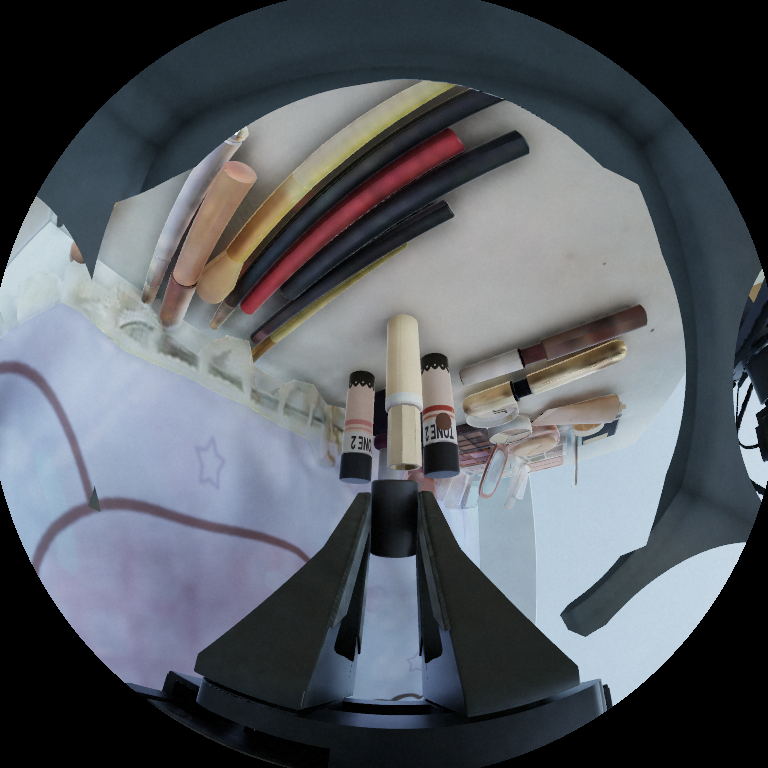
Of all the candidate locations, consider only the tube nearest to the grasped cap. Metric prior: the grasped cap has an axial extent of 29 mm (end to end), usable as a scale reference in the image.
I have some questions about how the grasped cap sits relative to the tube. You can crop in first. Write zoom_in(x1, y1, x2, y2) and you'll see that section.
zoom_in(330, 410, 500, 580)
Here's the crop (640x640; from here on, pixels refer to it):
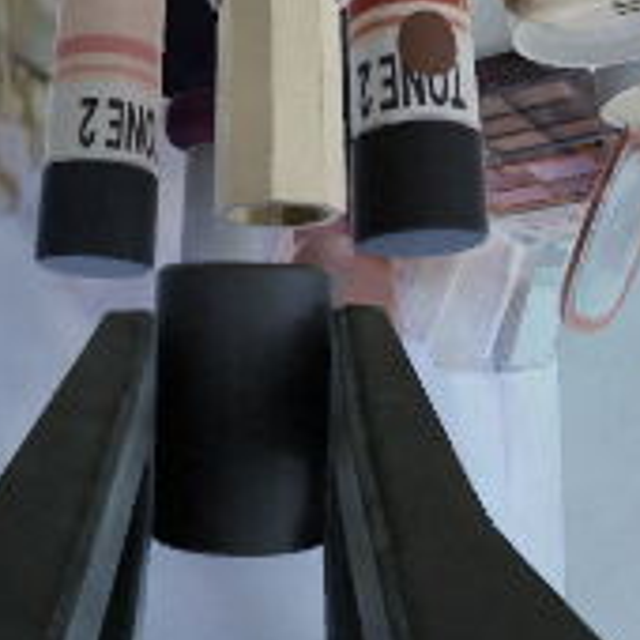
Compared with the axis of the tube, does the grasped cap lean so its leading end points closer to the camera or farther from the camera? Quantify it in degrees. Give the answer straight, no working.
closer, 8°
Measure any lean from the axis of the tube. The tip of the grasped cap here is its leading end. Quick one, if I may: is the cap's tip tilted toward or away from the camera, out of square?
Toward
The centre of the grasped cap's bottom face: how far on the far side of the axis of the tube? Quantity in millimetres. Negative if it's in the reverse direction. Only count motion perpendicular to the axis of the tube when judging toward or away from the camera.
-3.8
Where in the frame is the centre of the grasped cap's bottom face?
(245, 267)
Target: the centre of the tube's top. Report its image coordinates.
(280, 215)
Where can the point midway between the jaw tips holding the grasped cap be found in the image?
(243, 343)
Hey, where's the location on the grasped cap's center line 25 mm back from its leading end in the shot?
(240, 502)
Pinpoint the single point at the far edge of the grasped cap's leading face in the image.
(246, 272)
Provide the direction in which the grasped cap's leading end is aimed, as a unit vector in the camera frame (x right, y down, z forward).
[0.02, -0.91, 0.40]
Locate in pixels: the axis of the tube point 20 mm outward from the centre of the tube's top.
(279, 397)
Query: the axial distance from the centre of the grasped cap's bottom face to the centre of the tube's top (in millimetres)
6.5 mm
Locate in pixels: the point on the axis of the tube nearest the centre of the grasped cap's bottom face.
(280, 273)
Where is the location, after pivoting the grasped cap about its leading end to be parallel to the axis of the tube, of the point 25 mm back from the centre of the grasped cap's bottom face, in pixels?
(241, 506)
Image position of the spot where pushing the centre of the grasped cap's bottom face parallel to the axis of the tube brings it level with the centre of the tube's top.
(245, 207)
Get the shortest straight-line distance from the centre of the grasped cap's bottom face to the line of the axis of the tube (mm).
5.3 mm
